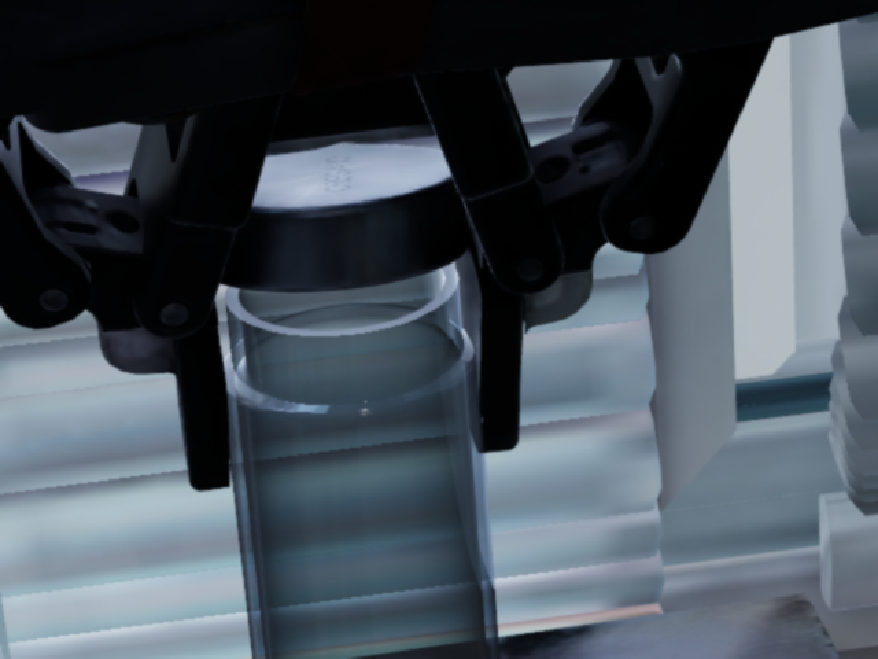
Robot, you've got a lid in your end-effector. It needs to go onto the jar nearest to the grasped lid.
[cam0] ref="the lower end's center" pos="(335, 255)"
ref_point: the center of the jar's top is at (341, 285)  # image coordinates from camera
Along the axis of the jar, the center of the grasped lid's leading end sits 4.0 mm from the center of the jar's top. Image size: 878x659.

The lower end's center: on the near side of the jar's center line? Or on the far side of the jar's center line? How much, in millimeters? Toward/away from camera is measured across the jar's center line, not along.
3.4 mm to the far side
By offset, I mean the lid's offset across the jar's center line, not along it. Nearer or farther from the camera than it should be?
farther
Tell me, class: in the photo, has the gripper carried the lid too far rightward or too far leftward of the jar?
It has carried it too far leftward.
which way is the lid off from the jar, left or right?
left
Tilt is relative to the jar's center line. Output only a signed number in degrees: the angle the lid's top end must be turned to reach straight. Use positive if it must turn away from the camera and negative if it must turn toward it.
-9
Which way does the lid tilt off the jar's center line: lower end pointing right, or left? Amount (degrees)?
0°
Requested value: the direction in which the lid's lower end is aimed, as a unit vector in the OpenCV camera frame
[0.08, 0.96, 0.28]
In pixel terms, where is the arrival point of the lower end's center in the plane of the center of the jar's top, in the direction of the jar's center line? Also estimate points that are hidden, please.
(337, 277)
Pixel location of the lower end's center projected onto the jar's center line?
(339, 263)
